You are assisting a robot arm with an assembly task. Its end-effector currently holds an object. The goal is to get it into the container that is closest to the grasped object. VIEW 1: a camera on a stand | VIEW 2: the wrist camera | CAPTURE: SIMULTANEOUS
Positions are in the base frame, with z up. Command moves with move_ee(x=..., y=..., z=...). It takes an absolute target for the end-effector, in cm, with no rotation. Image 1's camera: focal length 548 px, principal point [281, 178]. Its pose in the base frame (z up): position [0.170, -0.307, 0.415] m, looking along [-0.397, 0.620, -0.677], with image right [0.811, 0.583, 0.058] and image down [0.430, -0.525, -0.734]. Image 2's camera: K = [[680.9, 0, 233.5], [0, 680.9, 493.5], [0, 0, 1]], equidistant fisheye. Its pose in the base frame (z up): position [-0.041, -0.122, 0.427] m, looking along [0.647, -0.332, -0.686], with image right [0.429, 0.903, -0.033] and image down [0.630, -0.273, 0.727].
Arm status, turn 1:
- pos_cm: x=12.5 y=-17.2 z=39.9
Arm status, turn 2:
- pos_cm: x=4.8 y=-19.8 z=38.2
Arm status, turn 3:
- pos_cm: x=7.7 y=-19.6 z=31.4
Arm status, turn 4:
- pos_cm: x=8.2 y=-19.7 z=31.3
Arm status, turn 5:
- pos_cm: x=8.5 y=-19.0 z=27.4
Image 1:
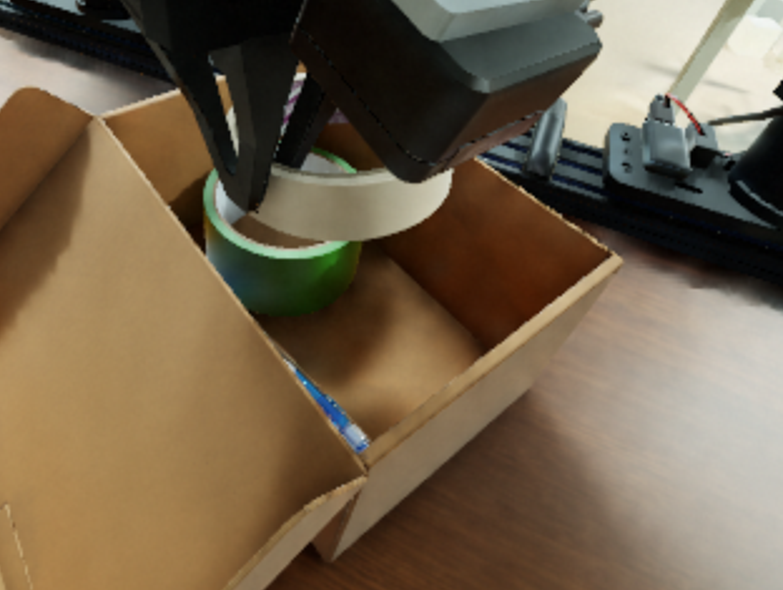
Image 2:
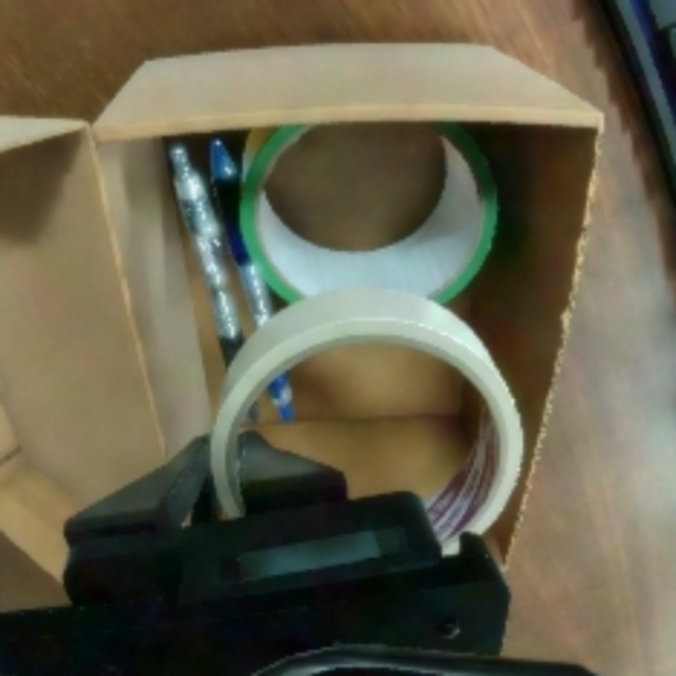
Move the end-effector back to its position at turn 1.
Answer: move_ee(x=12.5, y=-17.2, z=39.9)
